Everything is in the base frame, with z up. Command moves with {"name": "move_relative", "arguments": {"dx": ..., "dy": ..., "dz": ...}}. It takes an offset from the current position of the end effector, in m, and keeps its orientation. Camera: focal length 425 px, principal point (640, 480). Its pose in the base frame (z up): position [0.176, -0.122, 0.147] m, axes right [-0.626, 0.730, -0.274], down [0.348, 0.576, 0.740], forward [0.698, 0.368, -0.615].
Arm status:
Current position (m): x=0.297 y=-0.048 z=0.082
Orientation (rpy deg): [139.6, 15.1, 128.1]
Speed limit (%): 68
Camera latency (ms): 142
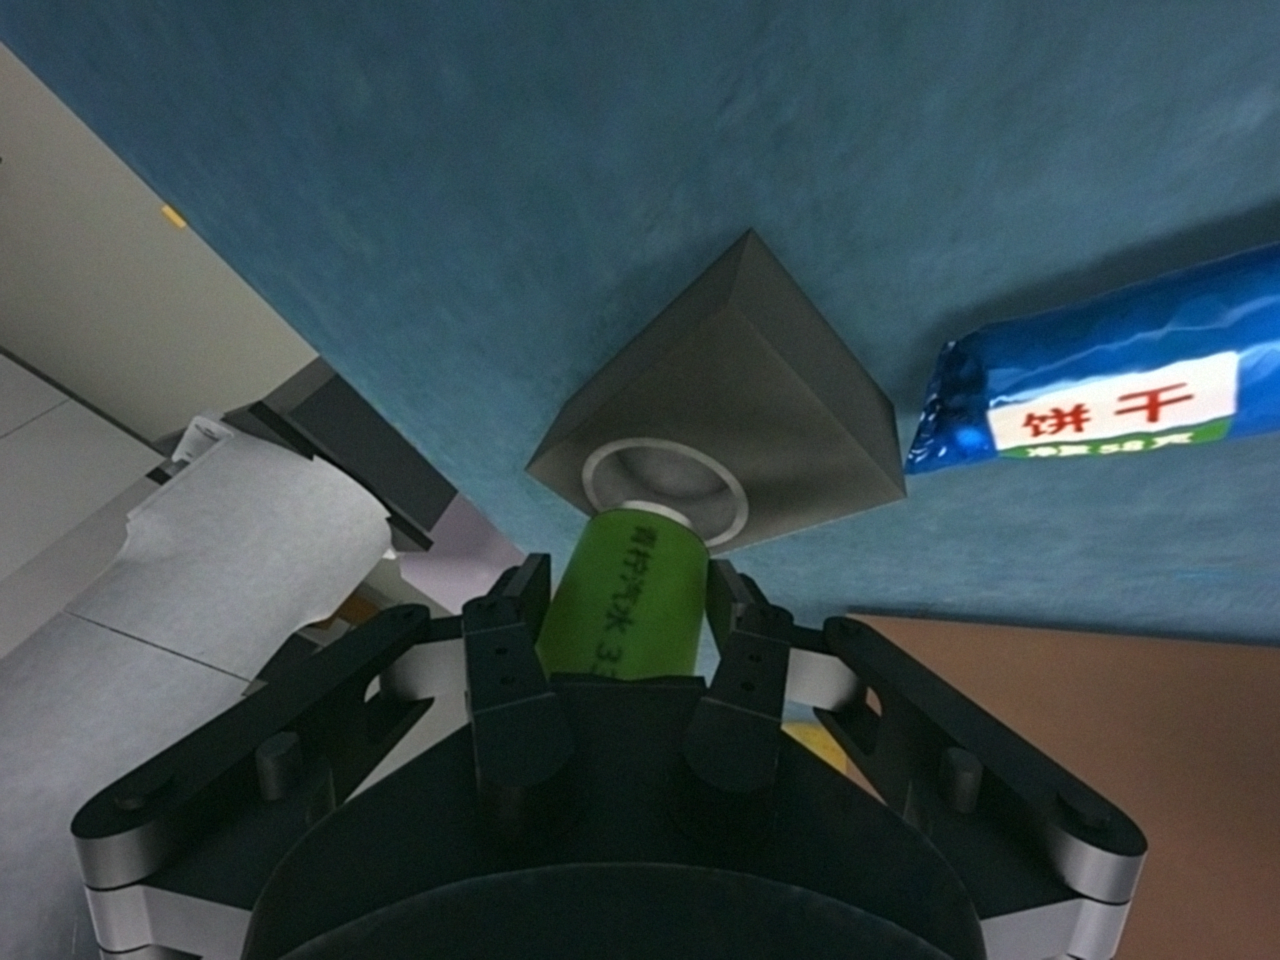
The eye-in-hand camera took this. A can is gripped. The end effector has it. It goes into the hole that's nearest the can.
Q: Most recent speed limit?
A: 68%
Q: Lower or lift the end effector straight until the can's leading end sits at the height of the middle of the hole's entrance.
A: {"name": "move_relative", "arguments": {"dx": 0.000, "dy": 0.000, "dz": -0.006}}
